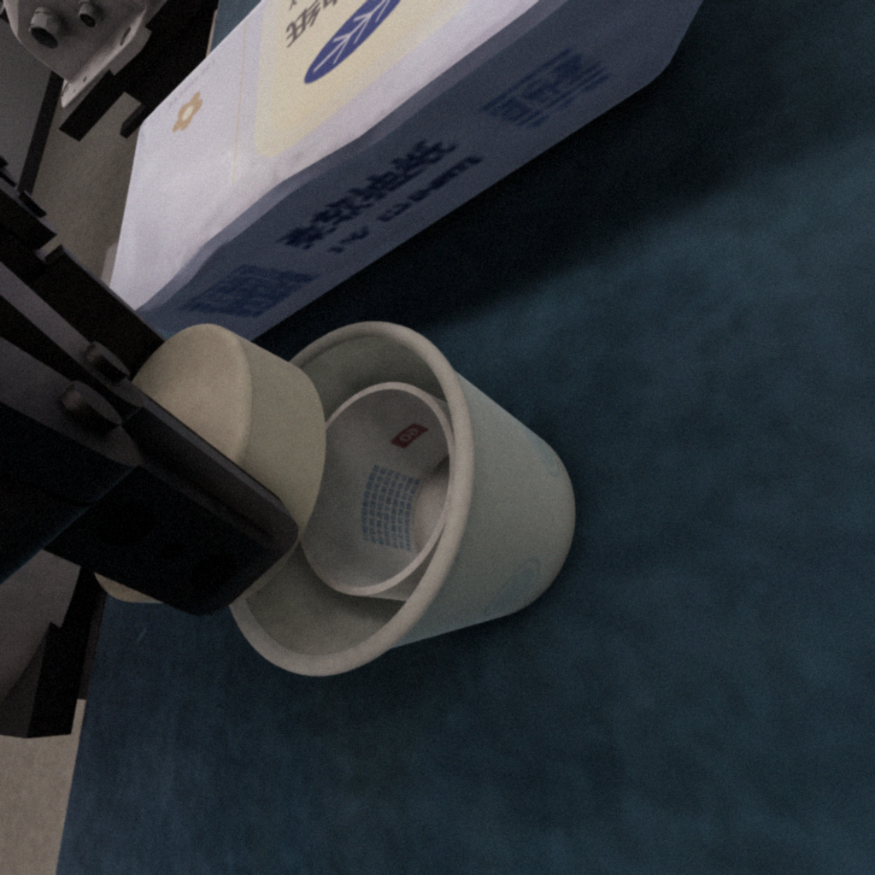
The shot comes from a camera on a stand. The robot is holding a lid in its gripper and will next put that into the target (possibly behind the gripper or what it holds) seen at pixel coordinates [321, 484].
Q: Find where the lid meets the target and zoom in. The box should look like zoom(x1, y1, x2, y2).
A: zoom(130, 210, 670, 750)
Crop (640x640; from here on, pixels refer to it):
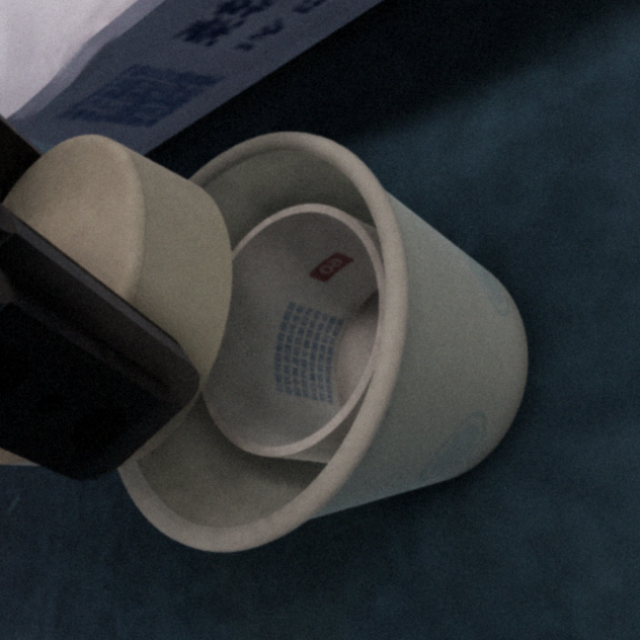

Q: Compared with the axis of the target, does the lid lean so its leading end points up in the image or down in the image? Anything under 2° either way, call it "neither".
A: neither

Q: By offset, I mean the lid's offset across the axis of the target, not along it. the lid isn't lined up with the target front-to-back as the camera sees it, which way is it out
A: back, away from the camera

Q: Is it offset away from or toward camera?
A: Away

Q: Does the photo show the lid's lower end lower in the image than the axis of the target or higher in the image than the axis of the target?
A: lower

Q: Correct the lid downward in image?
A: No
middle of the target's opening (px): [227, 325]
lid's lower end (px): [132, 316]
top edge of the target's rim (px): [280, 143]
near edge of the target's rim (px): [375, 363]
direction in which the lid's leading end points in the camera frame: [0.61, 0.28, 0.74]
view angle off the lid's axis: 58°
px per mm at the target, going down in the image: 5.8
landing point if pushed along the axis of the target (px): [167, 325]
